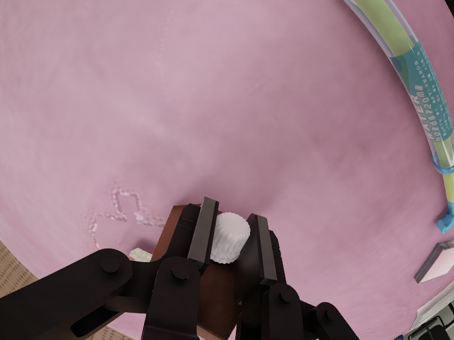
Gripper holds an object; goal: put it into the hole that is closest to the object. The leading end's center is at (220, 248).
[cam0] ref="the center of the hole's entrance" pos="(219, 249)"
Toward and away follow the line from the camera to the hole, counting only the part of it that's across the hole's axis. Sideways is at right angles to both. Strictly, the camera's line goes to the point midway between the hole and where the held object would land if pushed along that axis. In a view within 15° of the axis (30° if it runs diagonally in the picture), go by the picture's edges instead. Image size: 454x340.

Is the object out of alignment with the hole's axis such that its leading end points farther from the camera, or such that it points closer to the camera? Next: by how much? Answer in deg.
closer, 8.8°
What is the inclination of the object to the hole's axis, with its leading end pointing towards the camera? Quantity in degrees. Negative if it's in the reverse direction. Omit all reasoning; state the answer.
8.8
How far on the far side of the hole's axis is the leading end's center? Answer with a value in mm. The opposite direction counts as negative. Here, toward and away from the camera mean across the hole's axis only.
-5
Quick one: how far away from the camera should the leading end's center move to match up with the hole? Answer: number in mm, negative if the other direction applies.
5
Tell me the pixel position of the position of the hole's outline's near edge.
(210, 262)
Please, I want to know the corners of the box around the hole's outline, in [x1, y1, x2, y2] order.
[201, 234, 236, 265]
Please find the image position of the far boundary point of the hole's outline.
(227, 237)
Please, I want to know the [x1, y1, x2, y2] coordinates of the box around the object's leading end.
[202, 234, 238, 264]
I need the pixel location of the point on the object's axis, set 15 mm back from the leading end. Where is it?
(232, 226)
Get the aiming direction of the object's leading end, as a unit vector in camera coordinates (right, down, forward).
[-0.34, 0.83, 0.44]
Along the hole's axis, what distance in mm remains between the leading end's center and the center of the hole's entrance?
9 mm
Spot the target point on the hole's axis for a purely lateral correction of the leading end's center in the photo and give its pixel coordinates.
(225, 240)
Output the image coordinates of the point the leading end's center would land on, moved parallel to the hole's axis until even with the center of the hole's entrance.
(215, 257)
